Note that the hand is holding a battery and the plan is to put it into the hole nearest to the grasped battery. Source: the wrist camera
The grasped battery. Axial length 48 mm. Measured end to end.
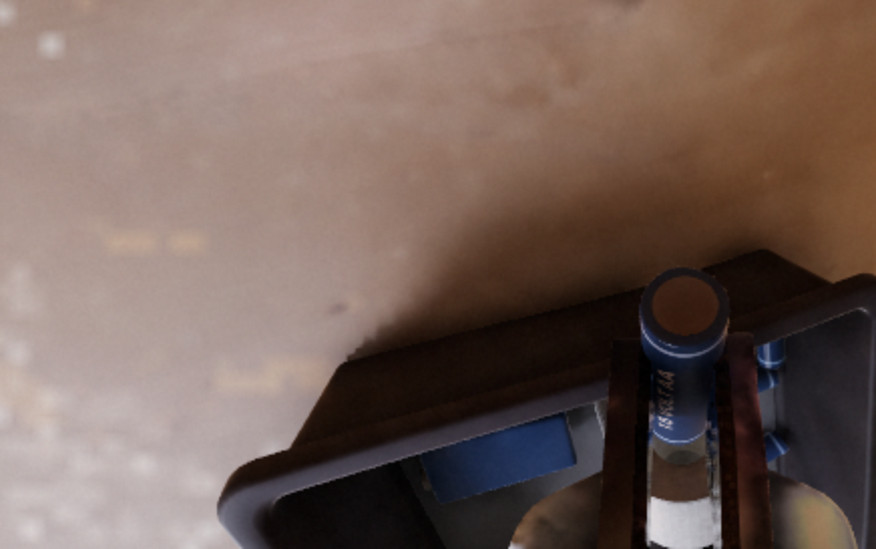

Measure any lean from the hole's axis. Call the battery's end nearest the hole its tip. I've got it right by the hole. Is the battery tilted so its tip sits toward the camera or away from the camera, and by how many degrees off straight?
Tip away from the camera, 11°
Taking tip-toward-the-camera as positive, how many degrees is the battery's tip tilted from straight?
-11 degrees
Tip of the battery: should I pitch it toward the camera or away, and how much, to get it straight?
Toward, 11°
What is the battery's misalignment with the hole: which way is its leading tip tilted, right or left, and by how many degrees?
Left, 3 degrees
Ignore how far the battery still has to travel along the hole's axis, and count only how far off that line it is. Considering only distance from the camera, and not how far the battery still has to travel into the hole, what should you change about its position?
Move it farther from the camera
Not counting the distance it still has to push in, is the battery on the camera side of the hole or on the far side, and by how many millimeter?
On the camera side, 3 mm.
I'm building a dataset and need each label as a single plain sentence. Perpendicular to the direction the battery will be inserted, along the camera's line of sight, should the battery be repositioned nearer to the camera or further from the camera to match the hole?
It should be repositioned further from the camera.
